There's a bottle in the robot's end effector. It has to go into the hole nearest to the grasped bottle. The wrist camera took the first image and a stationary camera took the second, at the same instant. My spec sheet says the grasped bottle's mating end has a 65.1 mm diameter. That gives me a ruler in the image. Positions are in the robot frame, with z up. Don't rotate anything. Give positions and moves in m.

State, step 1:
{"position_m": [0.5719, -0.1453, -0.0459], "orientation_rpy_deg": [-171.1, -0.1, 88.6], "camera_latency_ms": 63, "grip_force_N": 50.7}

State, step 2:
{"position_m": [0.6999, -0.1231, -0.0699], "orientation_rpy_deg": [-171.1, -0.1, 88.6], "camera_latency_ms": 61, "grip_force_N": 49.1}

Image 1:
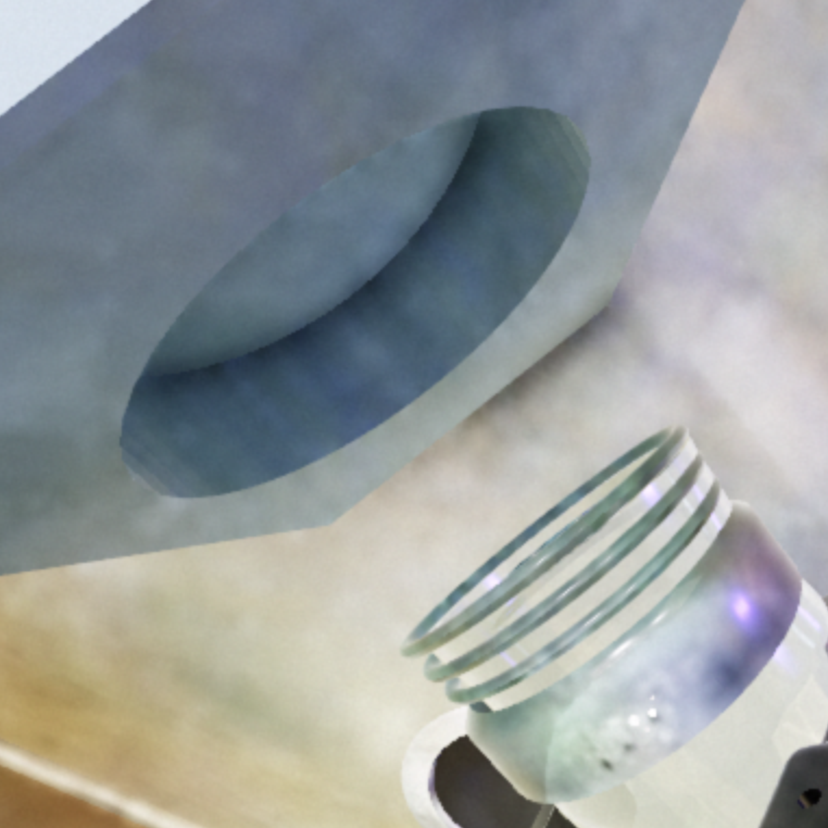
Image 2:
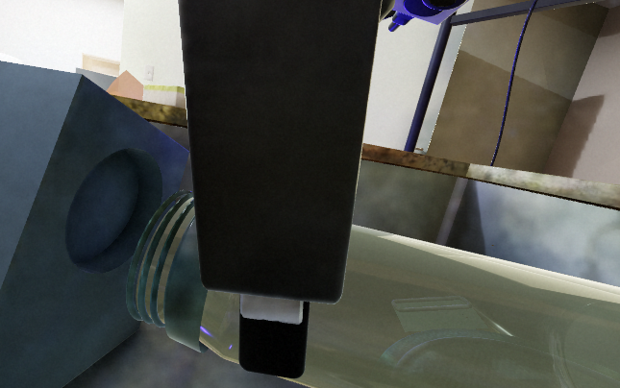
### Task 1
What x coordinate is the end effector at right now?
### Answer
0.6999 m
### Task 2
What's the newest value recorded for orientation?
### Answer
[-171.1, -0.1, 88.6]
